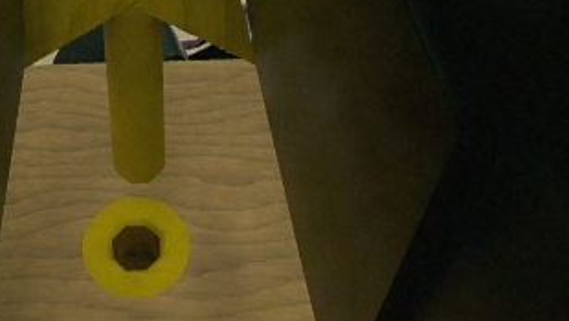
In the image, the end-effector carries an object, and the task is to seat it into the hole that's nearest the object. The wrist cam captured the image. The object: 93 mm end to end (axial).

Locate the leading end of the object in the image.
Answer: (139, 170)
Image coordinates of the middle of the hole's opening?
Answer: (136, 245)
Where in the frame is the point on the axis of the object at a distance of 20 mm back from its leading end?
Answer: (135, 88)
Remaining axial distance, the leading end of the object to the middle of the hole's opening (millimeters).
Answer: 29.7 mm
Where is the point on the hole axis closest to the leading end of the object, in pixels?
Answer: (131, 171)
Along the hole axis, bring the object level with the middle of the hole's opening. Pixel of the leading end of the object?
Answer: (143, 244)
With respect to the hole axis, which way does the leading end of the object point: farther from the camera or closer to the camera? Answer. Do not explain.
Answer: Closer
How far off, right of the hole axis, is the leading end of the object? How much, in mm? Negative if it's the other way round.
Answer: +1.7
